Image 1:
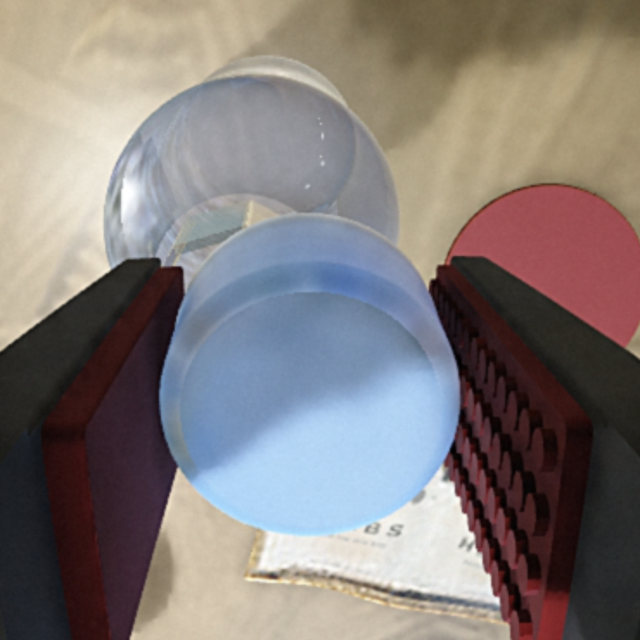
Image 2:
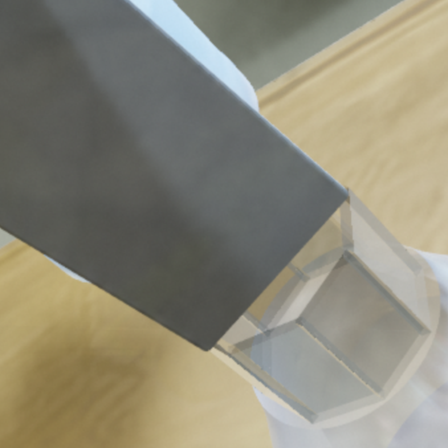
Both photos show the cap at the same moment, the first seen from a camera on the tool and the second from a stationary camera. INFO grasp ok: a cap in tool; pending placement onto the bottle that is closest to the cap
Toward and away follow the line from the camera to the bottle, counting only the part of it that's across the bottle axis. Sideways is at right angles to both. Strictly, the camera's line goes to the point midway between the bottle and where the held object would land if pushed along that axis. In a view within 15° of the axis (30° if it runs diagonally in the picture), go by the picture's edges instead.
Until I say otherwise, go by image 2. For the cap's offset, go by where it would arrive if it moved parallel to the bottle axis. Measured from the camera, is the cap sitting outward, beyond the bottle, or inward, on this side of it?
Outward
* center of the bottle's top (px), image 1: (235, 318)
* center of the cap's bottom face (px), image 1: (307, 336)
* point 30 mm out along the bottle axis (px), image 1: (221, 408)
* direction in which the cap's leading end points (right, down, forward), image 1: [-0.03, -0.50, 0.86]
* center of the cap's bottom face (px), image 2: (153, 176)
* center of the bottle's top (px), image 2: (262, 259)
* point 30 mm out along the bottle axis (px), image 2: (103, 113)
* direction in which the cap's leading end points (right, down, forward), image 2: [0.63, 0.49, 0.60]
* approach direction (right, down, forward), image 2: [0.65, 0.48, 0.59]
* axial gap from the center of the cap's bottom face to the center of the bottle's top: 13.6 mm
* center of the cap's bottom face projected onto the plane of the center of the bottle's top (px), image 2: (218, 235)
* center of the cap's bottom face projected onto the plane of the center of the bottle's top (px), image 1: (304, 303)
